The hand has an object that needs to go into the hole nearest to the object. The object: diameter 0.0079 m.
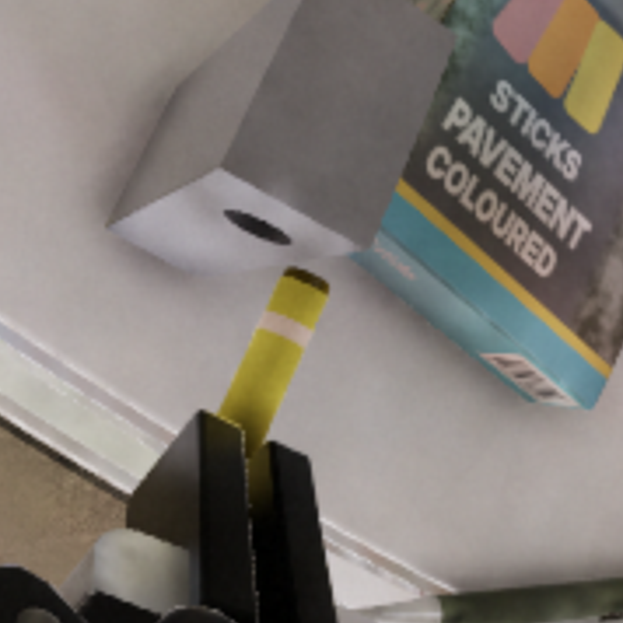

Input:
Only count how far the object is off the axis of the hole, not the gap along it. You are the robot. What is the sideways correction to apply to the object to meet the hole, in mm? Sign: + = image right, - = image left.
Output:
-10 mm

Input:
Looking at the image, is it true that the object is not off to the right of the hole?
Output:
No

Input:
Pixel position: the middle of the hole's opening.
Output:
[257, 227]

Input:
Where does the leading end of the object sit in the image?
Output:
[309, 276]

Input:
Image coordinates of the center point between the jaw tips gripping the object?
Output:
[217, 481]

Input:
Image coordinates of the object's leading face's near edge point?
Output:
[311, 271]

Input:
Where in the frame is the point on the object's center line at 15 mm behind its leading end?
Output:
[268, 366]

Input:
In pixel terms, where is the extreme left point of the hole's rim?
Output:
[223, 212]

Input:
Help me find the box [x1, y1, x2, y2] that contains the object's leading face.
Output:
[286, 265, 331, 287]

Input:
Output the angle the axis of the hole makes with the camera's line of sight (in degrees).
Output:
76 deg

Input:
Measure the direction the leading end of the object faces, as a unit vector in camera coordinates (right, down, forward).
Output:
[0.40, -0.86, 0.31]

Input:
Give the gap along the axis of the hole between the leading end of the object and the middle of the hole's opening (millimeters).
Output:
3 mm

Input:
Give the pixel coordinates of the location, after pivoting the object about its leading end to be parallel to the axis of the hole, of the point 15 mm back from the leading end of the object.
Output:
[268, 367]

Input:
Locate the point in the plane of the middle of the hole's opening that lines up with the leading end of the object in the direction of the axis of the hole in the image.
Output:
[316, 259]
